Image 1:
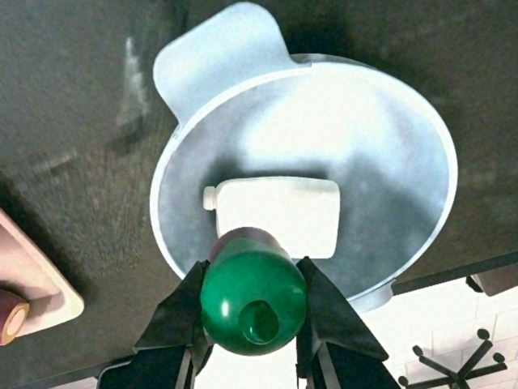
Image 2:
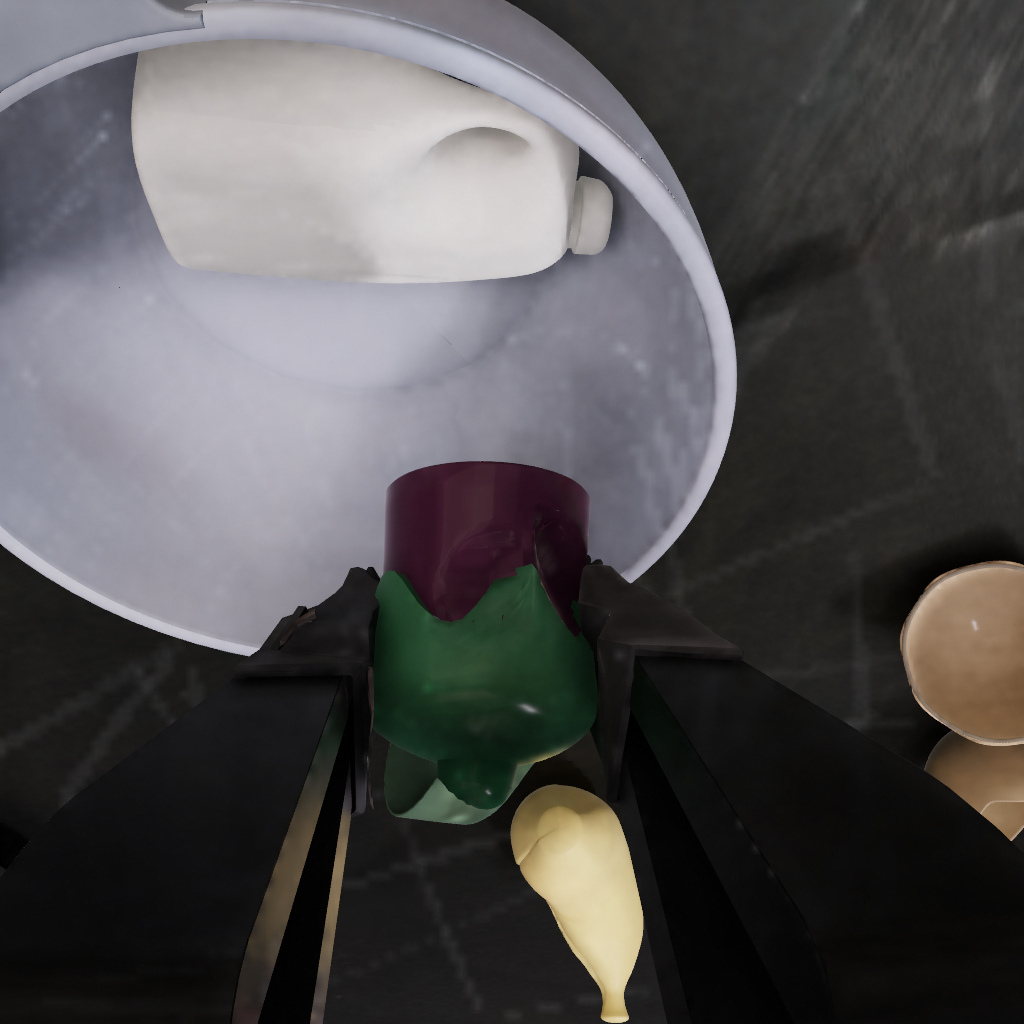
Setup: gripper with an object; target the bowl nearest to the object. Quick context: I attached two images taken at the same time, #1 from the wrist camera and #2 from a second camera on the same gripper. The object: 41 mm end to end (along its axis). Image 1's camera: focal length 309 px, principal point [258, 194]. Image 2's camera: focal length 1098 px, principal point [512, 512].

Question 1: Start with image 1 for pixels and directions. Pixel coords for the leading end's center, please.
[246, 262]

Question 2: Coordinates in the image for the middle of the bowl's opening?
[305, 222]

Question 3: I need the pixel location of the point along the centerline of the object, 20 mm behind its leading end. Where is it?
[251, 290]

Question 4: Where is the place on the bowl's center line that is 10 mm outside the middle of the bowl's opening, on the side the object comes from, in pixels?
[311, 239]

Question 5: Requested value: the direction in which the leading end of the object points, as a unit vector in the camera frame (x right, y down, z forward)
[-0.11, -0.19, 0.97]

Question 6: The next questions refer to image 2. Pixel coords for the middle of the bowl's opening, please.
[319, 430]

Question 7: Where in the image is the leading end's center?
[488, 494]

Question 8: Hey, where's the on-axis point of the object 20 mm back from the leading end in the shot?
[483, 641]

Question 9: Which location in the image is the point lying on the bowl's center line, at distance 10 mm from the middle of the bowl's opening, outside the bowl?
[312, 479]

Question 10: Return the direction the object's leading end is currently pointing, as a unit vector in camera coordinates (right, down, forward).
[0.02, -0.94, 0.33]

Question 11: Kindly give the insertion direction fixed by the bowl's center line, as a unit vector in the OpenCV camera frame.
[-0.02, -0.74, 0.68]

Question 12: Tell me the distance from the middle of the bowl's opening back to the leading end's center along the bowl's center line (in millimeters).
17

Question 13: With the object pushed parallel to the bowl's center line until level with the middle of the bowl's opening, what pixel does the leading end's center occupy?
[487, 409]

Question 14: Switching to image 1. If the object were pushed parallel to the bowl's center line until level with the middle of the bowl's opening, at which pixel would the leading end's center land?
[244, 231]

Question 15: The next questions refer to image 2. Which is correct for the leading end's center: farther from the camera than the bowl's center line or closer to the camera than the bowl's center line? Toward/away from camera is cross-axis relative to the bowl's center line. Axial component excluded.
Closer

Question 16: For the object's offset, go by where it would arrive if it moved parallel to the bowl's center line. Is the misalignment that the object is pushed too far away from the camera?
No

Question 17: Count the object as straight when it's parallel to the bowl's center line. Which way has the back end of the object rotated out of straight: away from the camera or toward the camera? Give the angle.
Away from the camera, 23°

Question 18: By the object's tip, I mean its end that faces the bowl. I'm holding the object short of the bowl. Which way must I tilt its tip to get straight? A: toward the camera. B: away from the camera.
B

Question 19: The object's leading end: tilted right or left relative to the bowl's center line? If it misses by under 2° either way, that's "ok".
ok

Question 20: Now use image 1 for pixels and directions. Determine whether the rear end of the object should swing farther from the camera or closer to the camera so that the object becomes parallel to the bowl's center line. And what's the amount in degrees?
23° farther

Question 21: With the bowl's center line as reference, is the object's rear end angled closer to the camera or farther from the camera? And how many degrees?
23° closer
